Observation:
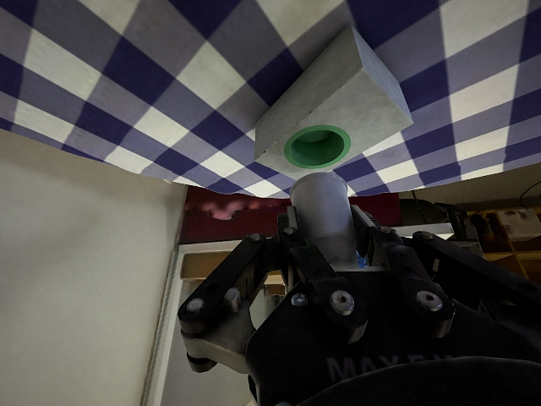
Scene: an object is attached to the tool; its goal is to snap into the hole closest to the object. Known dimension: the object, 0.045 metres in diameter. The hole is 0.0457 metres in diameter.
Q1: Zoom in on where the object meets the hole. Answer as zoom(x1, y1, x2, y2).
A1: zoom(230, 110, 420, 300)
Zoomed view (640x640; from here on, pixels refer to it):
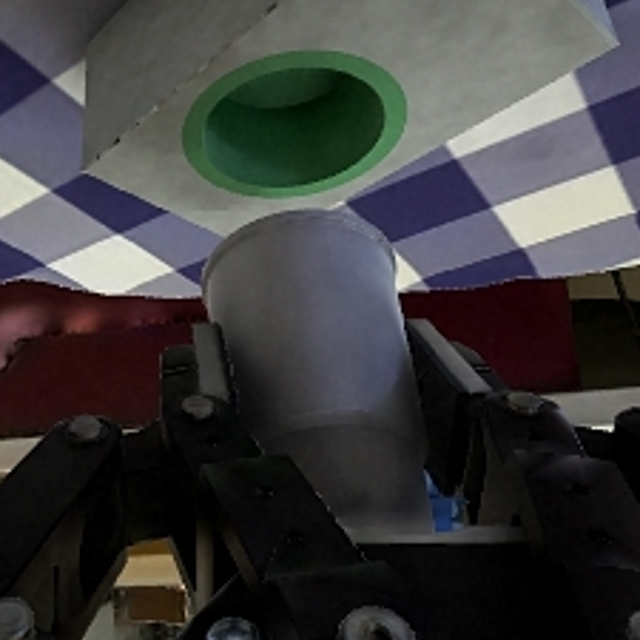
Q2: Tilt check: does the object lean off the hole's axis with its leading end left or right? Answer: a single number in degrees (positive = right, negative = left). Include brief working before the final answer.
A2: Leading end at [296, 277]
50 mm back along its center line: [327, 470]
If it were straight, that would be at [317, 489]
The difference has a component of 11.7 px right
At about 5.12 px/mm, that's 11.7 / 5.12 = 2.3 mm
Its tail end leans asin(2.3 / 50) = 3° that way, so its leading end points left
So: -3
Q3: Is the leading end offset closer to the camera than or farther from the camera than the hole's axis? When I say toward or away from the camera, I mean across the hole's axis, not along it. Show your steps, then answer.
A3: Leading end at [296, 277], hole at [291, 133]
Gap along the axis ≈ 39.3 mm
Pushed straight in, it lands at [282, 146]
Its miss has a component of 10.7 px farther from the camera
Scale that way ≈ 2.49 px/mm
Offset = 10.7 / 2.49 = 4.3 mm
So: farther
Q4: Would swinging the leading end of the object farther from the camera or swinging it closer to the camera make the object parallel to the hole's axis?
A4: closer
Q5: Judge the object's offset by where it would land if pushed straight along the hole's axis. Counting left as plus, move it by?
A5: -2.6 mm
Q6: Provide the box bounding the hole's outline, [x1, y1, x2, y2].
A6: [201, 67, 385, 187]
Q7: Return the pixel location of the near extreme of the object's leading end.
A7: [287, 209]
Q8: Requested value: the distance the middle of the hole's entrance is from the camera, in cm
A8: 19.9 cm
